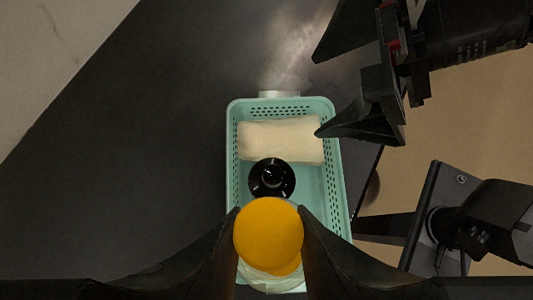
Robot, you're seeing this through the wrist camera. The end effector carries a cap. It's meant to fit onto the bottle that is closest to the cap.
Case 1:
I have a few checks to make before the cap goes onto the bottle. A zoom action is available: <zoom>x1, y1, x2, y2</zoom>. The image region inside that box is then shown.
<zoom>220, 160, 360, 300</zoom>
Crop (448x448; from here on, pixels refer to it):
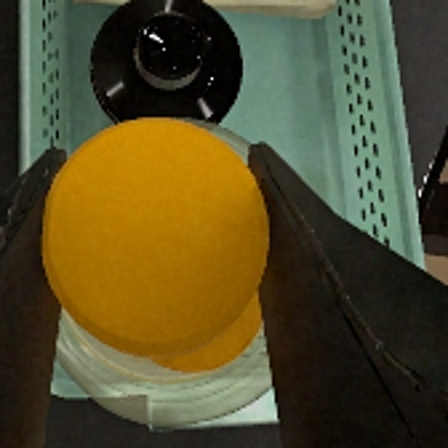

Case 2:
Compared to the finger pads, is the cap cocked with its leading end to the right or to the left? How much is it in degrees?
0°

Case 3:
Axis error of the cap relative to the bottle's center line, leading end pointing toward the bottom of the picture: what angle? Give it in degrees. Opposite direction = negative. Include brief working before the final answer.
Leading end at (156, 244)
10 mm back along its center line: (154, 232)
If it were straight, that would be at (158, 247)
The difference has a component of 14.1 px toward the top of the picture
At about 7.18 px/mm, that's 14.1 / 7.18 = 2.0 mm
Its back end leans asin(2.0 / 10) = 12° that way, so its leading end points toward the bottom of the picture
So: 12

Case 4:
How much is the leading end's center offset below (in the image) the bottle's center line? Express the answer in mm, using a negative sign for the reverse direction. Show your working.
Leading end at (156, 244), bottle at (193, 292)
Gap along the axis ≈ 33.1 mm
Pushed straight on, it lands at (152, 237)
Its miss has a component of 55.0 px toward the top of the picture
Scale that way ≈ 5.43 px/mm
Offset = 55.0 / 5.43 = 10.1 mm
So: -10.1

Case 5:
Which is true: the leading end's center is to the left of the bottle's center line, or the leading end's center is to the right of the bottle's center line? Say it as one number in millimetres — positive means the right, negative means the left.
-8.1

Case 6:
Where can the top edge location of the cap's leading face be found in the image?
(156, 142)

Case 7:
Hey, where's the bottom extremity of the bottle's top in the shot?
(194, 369)

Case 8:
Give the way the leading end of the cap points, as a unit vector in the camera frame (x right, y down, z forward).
[0.03, 0.47, 0.88]

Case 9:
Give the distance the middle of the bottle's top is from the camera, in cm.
16.9 cm

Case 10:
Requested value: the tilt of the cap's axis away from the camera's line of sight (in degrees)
9
